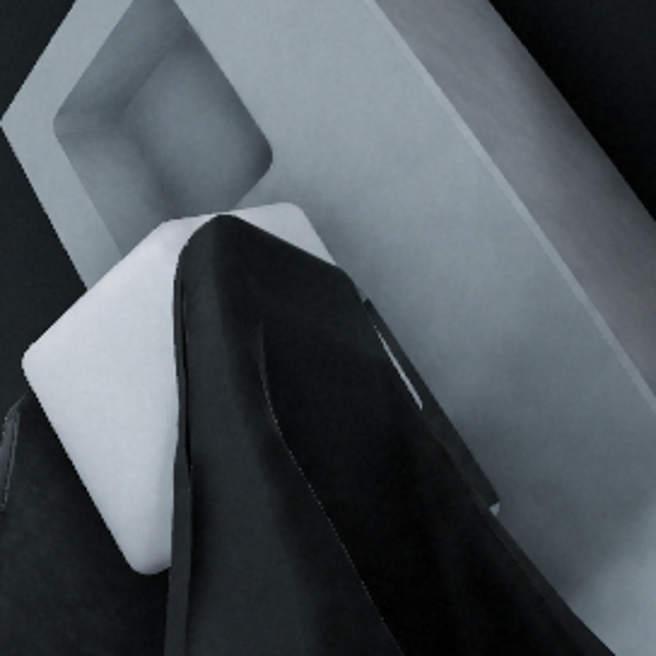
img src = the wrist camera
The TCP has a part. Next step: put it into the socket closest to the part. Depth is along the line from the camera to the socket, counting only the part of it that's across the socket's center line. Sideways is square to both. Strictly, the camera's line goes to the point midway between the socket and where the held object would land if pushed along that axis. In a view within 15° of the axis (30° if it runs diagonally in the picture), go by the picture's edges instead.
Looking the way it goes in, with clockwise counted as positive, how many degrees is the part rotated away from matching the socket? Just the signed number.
+2
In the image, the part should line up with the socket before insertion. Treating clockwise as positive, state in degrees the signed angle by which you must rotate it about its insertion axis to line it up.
-2°
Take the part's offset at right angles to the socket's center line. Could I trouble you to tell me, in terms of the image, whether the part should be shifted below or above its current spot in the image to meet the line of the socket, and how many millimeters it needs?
Below, 15 mm
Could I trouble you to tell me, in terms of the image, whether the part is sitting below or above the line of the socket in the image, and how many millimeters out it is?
Above, 15 mm
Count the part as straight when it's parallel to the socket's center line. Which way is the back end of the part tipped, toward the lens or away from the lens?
Toward the lens
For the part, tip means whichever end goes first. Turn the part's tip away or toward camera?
toward
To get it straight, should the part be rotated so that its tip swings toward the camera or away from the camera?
Toward the camera
